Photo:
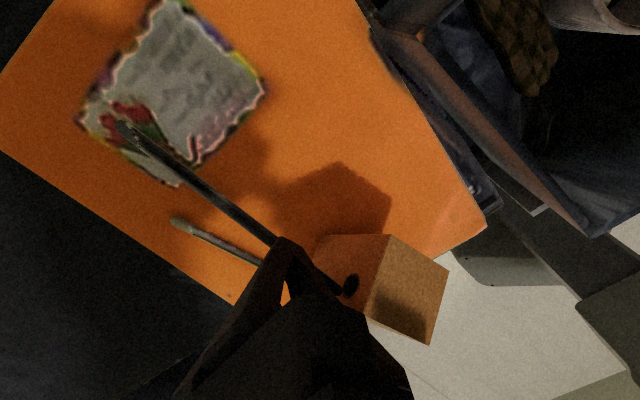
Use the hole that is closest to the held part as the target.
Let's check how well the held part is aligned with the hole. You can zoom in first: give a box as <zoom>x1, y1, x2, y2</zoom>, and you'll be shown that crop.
<zoom>290, 260, 390, 360</zoom>
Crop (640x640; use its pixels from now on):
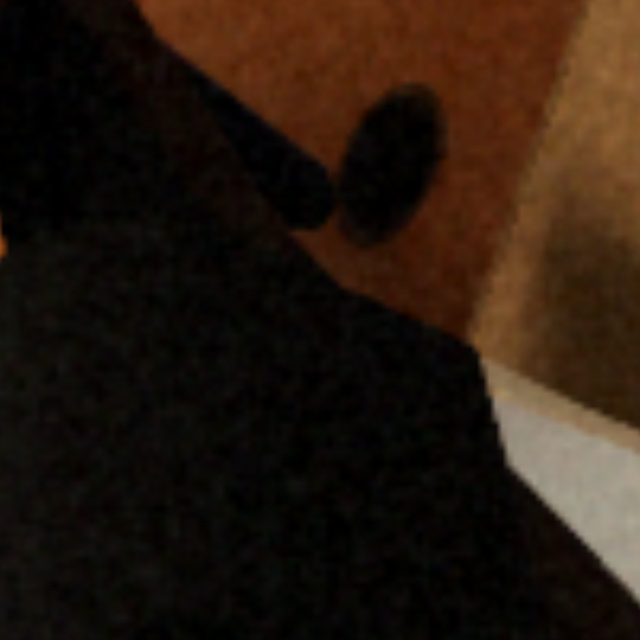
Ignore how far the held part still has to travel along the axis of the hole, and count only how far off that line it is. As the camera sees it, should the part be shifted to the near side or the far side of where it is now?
the near side
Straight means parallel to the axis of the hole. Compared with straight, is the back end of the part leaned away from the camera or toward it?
Away from the camera
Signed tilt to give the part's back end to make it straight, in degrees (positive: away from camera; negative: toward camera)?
-11°
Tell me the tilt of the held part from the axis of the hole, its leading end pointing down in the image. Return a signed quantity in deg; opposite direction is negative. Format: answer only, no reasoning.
10
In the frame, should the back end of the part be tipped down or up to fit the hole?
down
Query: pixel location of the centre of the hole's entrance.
(388, 163)
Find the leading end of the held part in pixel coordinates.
(324, 212)
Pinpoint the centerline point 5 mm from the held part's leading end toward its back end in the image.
(277, 176)
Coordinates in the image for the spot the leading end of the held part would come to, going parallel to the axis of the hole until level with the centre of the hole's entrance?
(346, 223)
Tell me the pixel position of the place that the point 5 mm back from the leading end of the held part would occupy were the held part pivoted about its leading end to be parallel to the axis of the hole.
(277, 188)
